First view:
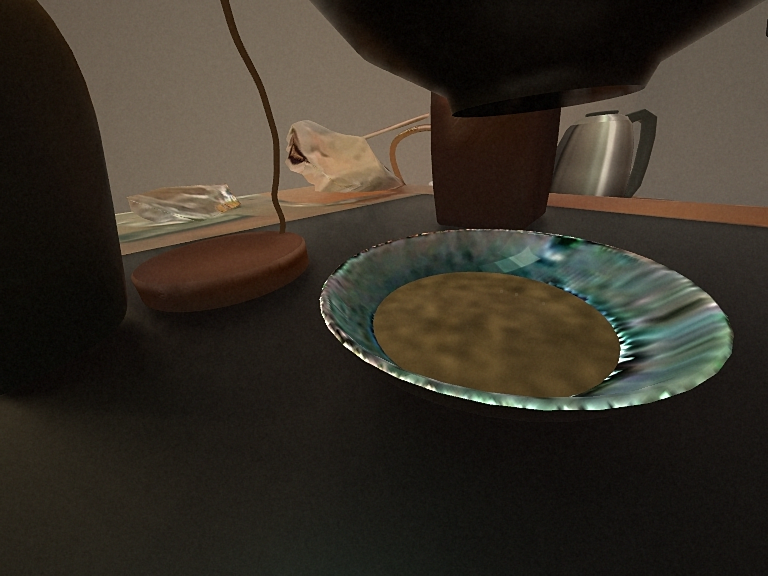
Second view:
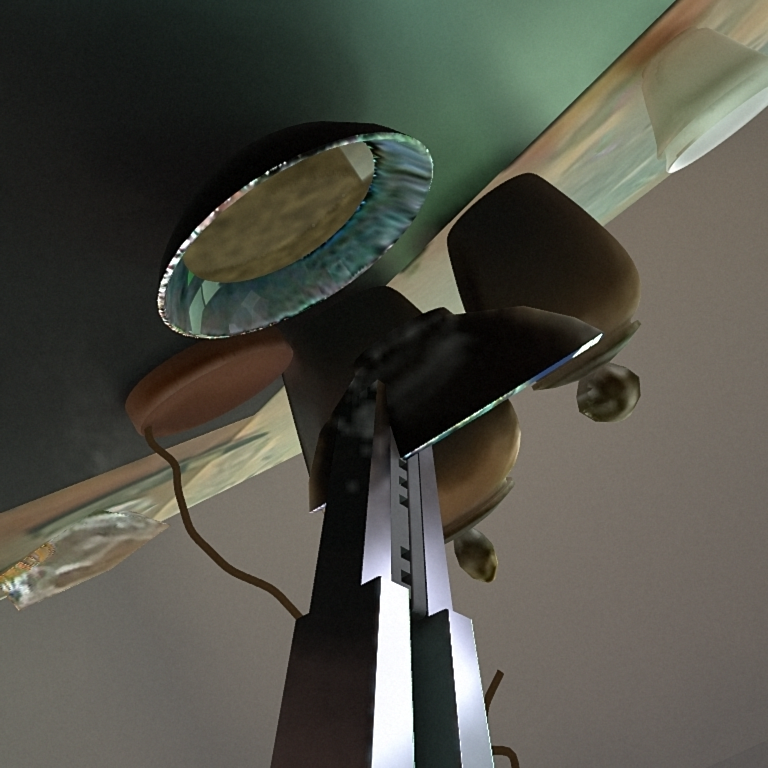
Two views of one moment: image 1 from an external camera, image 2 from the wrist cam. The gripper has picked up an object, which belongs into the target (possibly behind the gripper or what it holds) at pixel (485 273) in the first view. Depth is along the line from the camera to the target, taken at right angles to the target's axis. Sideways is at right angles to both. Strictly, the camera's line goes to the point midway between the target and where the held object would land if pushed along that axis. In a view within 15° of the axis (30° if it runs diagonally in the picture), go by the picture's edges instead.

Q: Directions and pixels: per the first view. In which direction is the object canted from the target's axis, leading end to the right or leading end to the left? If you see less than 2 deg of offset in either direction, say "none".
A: none
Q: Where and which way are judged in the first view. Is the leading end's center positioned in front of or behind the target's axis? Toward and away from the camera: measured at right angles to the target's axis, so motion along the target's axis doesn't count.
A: in front
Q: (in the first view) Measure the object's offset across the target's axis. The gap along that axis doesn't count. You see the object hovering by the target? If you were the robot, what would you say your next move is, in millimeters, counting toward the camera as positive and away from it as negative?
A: -7.1 mm
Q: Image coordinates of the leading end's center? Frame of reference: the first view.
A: (536,104)
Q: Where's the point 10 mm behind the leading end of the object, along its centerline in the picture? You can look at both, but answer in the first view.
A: (545,31)
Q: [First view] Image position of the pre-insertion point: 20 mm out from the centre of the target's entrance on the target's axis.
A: (492,192)
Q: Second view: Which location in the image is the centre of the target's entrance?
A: (306,252)
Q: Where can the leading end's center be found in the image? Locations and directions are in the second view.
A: (399,338)
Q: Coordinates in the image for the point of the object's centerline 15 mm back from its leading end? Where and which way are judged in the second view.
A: (429,386)
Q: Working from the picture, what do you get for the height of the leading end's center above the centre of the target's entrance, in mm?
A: 35.6
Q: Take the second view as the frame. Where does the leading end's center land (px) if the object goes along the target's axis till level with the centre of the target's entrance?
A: (330,230)
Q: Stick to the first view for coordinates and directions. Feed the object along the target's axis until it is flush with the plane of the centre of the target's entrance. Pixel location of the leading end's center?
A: (512,287)
